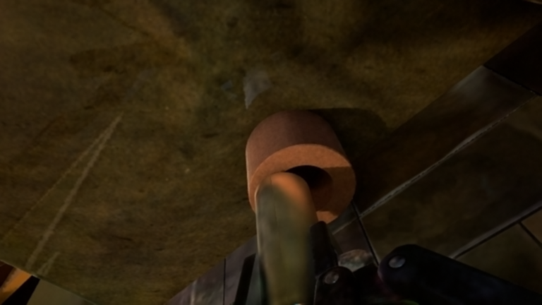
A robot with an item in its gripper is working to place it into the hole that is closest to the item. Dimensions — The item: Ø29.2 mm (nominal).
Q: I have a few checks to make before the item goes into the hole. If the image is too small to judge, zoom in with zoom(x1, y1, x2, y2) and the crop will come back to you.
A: zoom(180, 85, 400, 305)
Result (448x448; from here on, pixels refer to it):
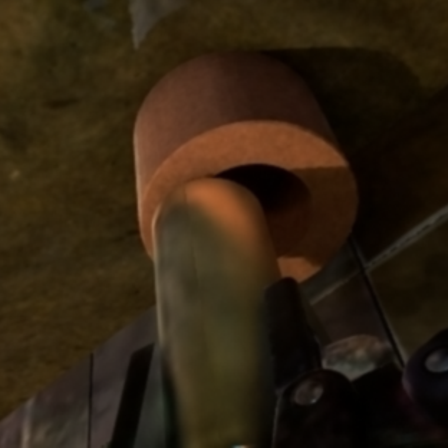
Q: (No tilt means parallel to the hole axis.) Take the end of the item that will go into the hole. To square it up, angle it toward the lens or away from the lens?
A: Toward the lens
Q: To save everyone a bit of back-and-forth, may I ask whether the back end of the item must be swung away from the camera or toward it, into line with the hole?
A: Away
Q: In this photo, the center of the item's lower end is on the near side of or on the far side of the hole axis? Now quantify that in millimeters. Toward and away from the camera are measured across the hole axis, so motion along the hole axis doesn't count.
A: 2.5 mm to the near side
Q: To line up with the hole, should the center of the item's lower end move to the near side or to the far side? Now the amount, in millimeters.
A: 2.5 mm to the far side
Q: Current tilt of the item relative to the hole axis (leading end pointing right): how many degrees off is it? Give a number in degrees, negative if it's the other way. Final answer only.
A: +1
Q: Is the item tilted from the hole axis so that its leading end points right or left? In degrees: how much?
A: 1° right
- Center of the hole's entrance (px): (250, 217)
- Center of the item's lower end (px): (208, 223)
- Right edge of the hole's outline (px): (313, 202)
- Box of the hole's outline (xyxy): [186, 163, 314, 266]
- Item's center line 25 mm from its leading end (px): (219, 288)
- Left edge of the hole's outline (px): (186, 232)
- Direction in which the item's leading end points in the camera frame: [-0.07, -0.50, 0.86]
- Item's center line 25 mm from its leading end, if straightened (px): (221, 290)
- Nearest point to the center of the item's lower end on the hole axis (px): (251, 220)
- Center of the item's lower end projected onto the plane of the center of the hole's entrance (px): (207, 219)
